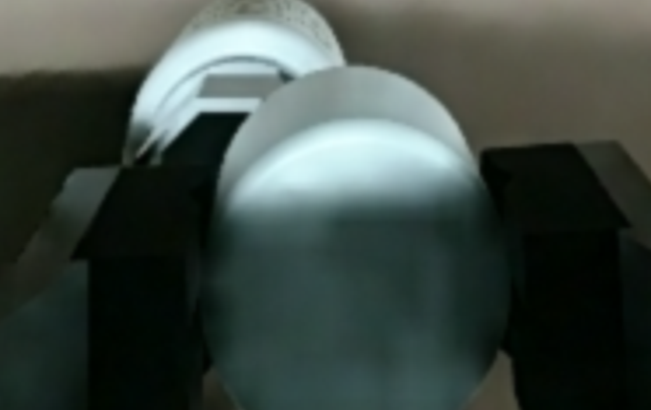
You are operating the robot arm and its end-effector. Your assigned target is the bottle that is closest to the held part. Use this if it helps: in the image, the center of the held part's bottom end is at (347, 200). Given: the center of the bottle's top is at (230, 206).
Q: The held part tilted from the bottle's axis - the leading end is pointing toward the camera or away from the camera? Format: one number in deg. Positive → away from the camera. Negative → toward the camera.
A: -9
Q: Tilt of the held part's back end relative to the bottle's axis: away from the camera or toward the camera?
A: away
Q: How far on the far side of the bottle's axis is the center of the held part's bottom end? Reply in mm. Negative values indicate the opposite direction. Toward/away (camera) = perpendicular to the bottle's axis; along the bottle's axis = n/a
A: -2
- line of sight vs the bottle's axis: 22°
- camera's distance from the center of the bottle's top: 9.9 cm
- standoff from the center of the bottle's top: 3 mm
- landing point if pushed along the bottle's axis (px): (346, 189)
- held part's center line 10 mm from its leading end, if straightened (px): (354, 245)
